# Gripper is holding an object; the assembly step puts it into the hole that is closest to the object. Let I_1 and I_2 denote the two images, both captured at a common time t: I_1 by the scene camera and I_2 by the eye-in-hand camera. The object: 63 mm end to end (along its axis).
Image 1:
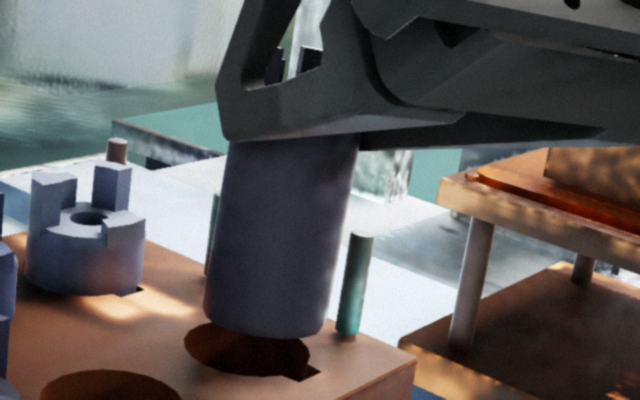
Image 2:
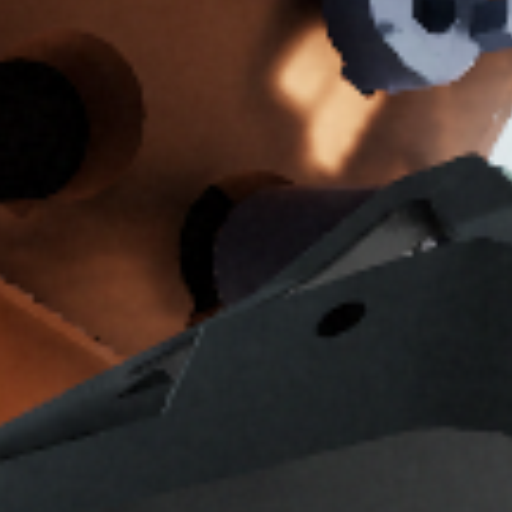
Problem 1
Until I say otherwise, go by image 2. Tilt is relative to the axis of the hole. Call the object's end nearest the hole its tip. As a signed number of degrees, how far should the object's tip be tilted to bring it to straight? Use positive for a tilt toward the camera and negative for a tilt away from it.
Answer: -7.2°
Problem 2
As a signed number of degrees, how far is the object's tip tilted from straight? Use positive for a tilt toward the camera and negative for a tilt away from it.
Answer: +7.2°
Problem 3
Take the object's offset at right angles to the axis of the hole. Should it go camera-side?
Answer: Yes.
